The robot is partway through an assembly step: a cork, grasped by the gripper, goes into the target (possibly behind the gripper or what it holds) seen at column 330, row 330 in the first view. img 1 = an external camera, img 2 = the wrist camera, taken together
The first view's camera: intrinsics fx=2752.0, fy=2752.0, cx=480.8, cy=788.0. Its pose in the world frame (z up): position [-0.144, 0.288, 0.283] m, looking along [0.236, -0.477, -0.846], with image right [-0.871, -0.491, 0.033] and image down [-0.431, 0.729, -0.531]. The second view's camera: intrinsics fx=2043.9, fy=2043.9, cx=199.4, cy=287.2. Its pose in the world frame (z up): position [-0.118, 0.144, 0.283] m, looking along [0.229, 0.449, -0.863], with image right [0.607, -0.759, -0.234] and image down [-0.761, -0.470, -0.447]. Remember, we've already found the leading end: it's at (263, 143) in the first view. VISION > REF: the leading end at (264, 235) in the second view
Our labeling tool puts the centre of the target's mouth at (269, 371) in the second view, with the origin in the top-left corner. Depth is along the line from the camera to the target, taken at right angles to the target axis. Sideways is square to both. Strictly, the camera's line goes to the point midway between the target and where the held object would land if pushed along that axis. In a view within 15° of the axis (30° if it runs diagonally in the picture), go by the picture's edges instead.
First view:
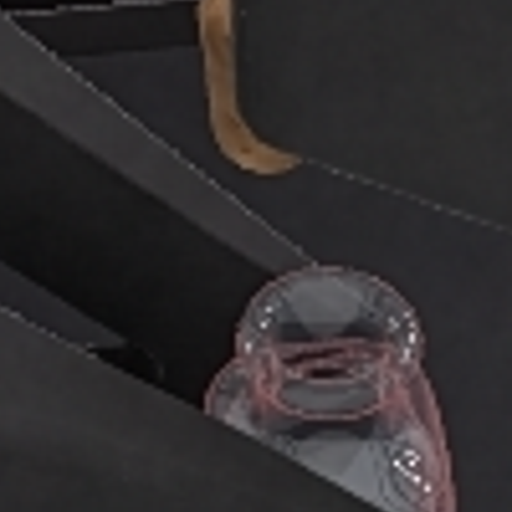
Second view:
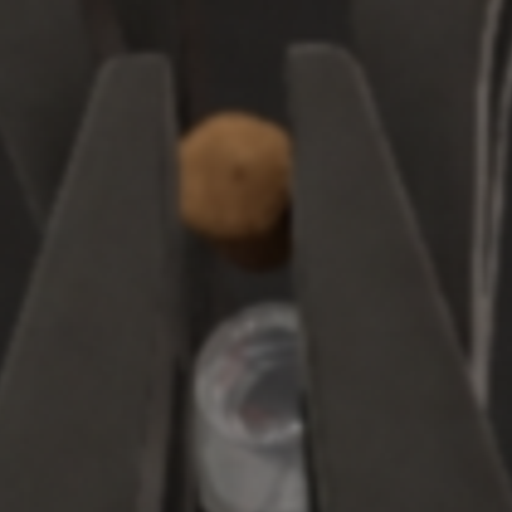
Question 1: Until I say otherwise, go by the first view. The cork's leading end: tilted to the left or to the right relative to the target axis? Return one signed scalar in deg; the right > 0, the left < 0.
-8
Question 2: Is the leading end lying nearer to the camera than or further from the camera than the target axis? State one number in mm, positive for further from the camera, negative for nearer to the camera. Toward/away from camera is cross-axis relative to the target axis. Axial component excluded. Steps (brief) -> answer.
The first view: leading end at (263, 143), target at (330, 330)
The second view: leading end at (264, 235), target at (269, 371)
Let g be the gap along the axis, d the offset away from the first view's camera, and s the offset to the right in the first view
s ≈ -3.3 mm
In the first view it looks 9.9 mm out along the axis: 0.66 g + 0.75 d + 0.01 s = 9.9
In the second view it looks 7.5 mm out along the axis: 0.46 g - 0.43 d - 0.78 s = 7.5
Solving: g = 12.7 mm, d = 2.1 mm
Final answer: 2.1
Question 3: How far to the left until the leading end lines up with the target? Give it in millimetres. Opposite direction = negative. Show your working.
Leading end at (263, 143), target at (330, 330)
Gap along the axis ≈ 12.6 mm
Pushed straight in, it lands at (270, 304)
Its miss has a component of 58.3 px to the left
Scale that way ≈ 17.59 px/mm
Offset = 58.3 / 17.59 = 3.3 mm
Final answer: -3.3
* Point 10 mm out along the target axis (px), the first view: (327, 205)
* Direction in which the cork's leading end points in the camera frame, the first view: [-0.16, 0.54, 0.82]
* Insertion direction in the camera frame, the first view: [-0.03, 0.53, 0.85]
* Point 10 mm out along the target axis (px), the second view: (235, 303)
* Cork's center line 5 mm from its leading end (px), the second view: (247, 205)
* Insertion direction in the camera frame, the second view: [0.23, 0.45, 0.86]
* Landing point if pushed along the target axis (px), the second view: (304, 325)
